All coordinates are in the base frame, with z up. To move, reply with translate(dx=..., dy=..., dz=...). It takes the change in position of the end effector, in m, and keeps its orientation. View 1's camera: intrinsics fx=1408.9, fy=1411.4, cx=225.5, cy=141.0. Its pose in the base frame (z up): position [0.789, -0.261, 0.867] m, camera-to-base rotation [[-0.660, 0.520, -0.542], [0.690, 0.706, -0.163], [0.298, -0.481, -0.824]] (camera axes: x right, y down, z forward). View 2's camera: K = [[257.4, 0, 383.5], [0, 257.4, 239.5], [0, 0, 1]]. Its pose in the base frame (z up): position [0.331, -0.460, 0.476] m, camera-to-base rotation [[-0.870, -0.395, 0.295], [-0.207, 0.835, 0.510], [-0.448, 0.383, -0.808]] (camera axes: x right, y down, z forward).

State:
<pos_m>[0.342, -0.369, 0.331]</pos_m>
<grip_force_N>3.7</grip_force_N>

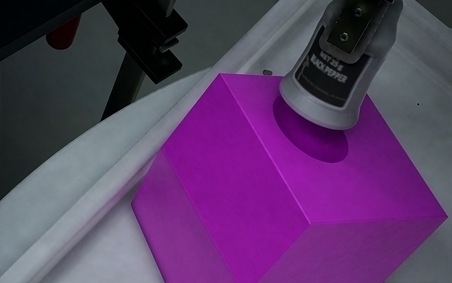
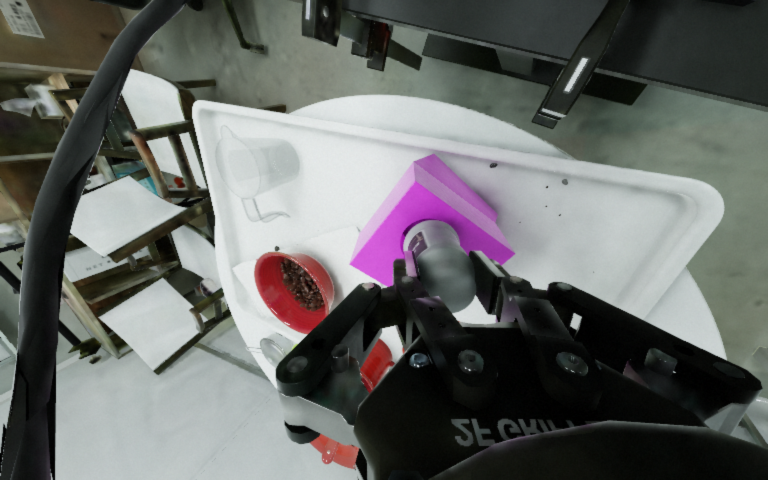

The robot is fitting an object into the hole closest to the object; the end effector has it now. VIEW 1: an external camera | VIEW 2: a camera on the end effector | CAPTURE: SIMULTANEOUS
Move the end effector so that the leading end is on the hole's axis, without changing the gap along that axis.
translate(dx=0.000, dy=0.005, dz=0.000)

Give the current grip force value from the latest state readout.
3.7 N

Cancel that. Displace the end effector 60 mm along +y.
translate(dx=0.000, dy=0.060, dz=0.000)
